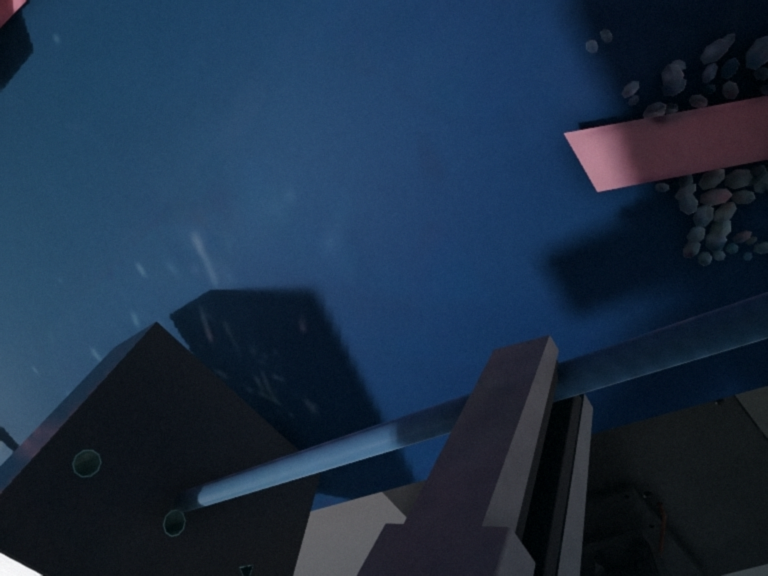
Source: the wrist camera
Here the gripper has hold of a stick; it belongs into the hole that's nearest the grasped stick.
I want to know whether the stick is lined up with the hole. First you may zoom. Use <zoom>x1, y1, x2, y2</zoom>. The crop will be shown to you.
<zoom>140, 450, 250, 560</zoom>
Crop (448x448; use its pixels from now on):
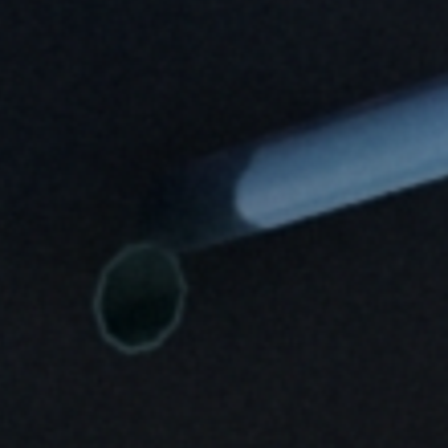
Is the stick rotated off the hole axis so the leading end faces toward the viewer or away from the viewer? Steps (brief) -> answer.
If it were straight, the stick would be seen about 36° from end-on
It's seen about 31° from end-on
Its back end leans 36 - 31 = 5° toward the viewer, so its leading end points away from the viewer
Answer: away
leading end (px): [176, 210]
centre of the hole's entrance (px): [141, 296]
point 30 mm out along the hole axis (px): [379, 222]
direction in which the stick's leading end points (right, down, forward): [-0.78, 0.41, 0.47]
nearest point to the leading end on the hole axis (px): [160, 290]
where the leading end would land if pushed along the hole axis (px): [157, 217]
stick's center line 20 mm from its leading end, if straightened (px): [329, 159]
